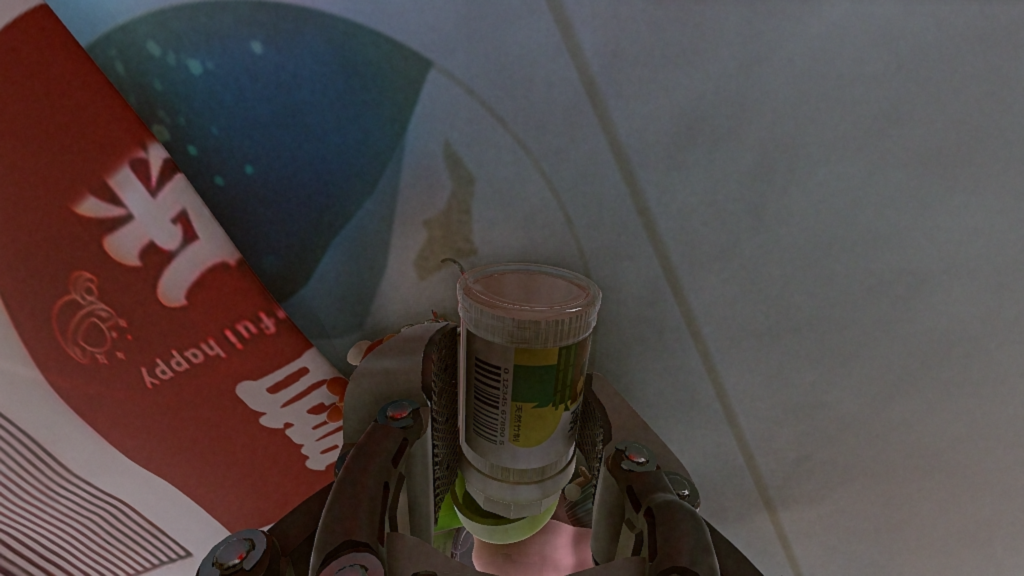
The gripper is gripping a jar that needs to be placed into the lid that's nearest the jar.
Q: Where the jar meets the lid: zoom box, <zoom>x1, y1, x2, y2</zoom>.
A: <zoom>250, 156, 670, 576</zoom>
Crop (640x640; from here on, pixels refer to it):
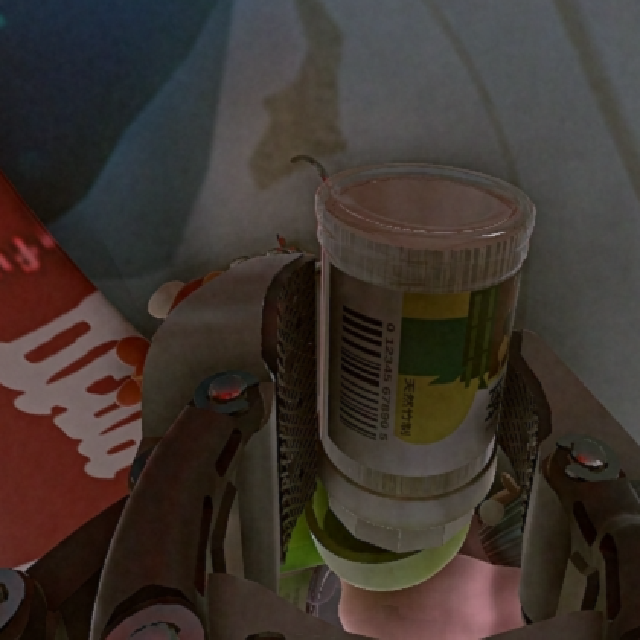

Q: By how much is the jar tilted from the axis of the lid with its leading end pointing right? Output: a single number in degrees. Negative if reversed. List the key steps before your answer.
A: Leading end at (402, 479)
50 mm back along its center line: (416, 300)
If it were straight, that would be at (360, 303)
The difference has a component of 54.6 px right
At about 4.74 px/mm, that's 54.6 / 4.74 = 11.5 mm
Its rear end leans asin(11.5 / 50) = 13° that way, so its leading end points left
Answer: -13

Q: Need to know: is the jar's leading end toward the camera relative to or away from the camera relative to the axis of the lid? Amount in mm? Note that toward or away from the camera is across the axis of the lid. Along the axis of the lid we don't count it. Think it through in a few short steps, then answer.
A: Leading end at (402, 479), lid at (386, 481)
Gap along the axis ≈ 6.6 mm
Pushed straight in, it lands at (407, 499)
Its miss has a component of 23.2 px toward the camera
Scale that way ≈ 3.27 px/mm
Offset = 23.2 / 3.27 = 7.1 mm
Answer: 7.1 mm toward

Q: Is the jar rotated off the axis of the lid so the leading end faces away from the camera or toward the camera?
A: away

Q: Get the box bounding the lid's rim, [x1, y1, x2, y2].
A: [313, 426, 459, 552]

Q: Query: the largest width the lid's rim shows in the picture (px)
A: 152

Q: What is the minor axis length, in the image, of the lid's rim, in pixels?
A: 120

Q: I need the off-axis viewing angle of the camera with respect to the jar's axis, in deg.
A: 42

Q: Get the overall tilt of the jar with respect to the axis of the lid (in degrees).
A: 14
